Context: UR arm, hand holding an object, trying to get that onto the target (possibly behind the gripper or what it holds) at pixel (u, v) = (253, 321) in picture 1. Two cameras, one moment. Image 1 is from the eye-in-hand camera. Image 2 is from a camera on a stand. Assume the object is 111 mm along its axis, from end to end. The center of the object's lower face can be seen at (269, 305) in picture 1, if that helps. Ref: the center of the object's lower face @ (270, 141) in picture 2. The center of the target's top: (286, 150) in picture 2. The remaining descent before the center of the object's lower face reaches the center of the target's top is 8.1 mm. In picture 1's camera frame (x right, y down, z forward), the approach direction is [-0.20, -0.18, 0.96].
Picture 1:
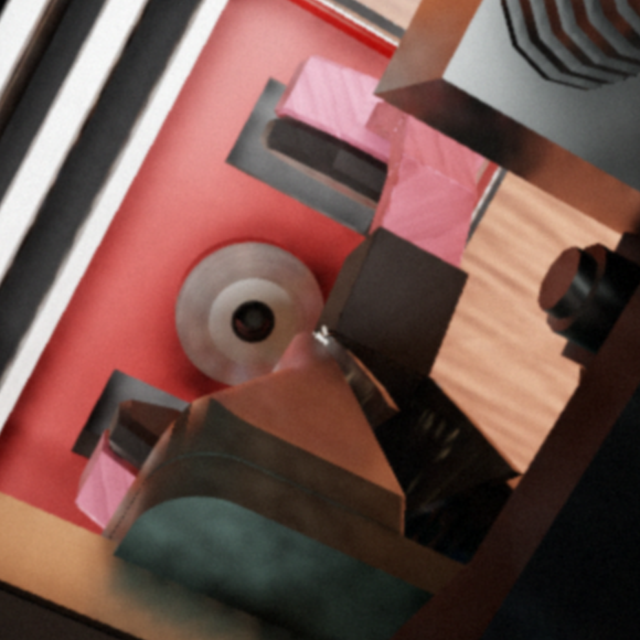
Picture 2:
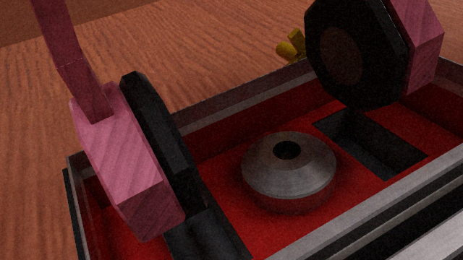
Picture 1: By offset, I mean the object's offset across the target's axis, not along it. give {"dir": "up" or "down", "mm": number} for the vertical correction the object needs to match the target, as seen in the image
{"dir": "down", "mm": 6}
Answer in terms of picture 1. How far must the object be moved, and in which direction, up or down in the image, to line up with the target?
6 mm down
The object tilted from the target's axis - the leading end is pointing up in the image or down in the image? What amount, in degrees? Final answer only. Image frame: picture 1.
Down, 4°
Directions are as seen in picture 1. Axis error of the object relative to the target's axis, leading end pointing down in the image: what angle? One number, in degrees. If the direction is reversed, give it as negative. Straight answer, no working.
4
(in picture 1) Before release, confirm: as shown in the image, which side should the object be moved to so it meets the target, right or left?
Left
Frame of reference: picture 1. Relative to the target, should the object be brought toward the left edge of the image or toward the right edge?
It should be brought toward the left edge.
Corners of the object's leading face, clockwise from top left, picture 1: (335, 86), (410, 129), (204, 520), (125, 484)
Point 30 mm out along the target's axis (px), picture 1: (265, 352)
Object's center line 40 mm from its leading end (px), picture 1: (290, 332)
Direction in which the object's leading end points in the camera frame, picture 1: [-0.20, -0.10, 0.97]
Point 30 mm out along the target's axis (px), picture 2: (282, 85)
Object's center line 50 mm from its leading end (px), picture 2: (250, 16)
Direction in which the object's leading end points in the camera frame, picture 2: [0.19, 0.72, 0.67]
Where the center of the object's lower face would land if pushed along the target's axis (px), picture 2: (272, 157)
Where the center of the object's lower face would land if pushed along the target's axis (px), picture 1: (265, 298)
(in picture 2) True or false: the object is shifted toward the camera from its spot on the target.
True
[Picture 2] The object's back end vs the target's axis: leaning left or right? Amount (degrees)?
Left, 2°
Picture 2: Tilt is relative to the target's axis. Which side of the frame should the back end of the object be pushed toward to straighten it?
Right
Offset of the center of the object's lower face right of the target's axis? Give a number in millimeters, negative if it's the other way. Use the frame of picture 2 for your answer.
-6
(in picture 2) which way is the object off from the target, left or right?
left
